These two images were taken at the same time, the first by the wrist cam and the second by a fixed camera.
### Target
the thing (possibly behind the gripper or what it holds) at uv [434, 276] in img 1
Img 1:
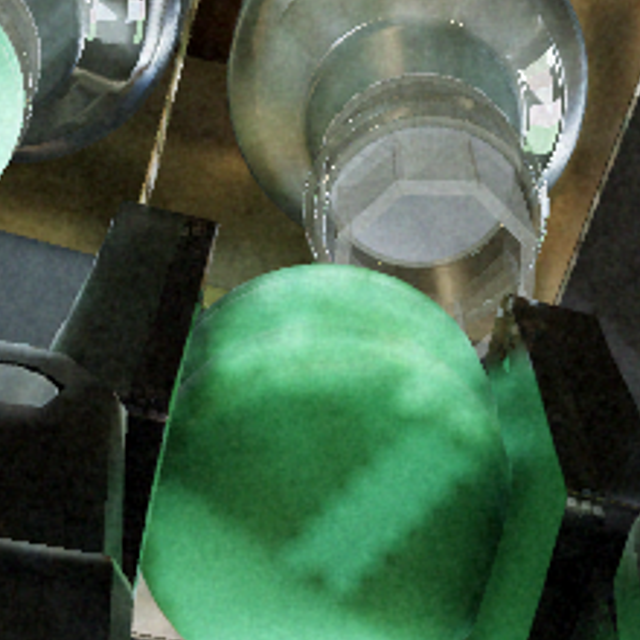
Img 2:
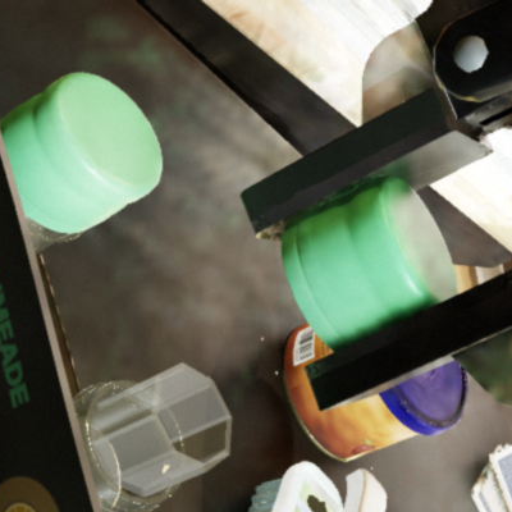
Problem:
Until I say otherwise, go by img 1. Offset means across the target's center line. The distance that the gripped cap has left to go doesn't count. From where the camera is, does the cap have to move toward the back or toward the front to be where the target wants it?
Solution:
back

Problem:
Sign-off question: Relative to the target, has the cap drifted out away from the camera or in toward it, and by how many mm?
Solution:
In toward the camera, 2.7 mm

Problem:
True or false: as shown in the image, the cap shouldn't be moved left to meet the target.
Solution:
True

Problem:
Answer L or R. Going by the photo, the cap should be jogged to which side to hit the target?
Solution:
R

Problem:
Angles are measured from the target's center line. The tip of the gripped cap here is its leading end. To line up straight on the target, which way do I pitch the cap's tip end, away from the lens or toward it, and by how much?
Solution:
Toward the lens, 4.0°

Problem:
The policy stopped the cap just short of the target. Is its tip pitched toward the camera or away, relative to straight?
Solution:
Its tip is pitched away from the camera.

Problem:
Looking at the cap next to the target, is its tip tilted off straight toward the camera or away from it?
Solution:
Its tip is tilted off away from the camera.
